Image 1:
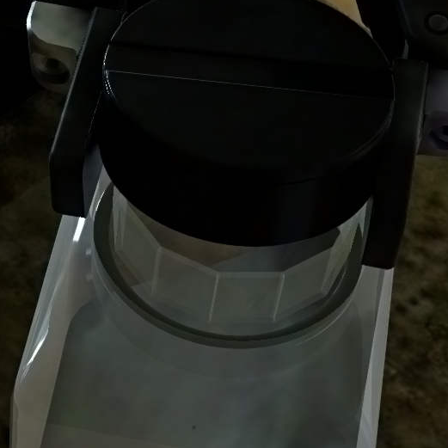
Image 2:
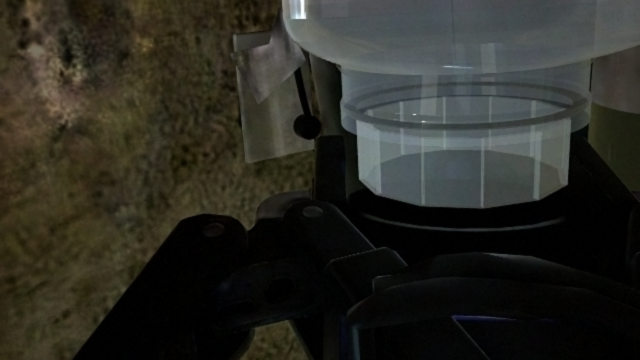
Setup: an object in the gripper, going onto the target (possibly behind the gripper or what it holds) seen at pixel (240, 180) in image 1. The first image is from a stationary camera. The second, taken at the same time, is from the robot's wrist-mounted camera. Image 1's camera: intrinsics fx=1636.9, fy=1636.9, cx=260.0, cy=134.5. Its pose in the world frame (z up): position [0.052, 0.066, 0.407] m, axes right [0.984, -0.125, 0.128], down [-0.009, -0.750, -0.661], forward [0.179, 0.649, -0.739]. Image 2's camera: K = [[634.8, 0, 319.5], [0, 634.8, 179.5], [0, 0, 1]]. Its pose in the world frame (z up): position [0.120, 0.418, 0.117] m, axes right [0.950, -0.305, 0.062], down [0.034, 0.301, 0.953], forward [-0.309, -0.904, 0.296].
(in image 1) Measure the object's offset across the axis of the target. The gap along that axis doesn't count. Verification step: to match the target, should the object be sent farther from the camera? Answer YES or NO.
NO
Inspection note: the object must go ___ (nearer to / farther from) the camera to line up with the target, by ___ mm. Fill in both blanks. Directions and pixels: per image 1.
Nearer to, 3.9 mm
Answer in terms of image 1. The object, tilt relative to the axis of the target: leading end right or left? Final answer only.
Right
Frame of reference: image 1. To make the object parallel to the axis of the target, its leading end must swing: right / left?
Left
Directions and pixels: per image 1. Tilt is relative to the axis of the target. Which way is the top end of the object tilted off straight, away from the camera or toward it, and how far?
Away from the camera, 6 degrees
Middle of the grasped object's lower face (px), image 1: (240, 146)
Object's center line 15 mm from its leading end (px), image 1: (248, 87)
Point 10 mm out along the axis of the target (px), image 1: (246, 146)
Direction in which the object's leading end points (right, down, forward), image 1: [-0.11, 0.74, 0.66]
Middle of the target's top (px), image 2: (460, 173)
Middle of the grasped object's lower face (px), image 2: (458, 200)
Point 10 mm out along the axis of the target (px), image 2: (460, 212)
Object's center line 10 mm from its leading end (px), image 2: (457, 240)
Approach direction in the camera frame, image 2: [-0.06, -0.95, -0.30]
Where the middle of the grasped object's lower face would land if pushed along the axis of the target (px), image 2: (458, 178)
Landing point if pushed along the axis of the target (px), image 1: (237, 164)
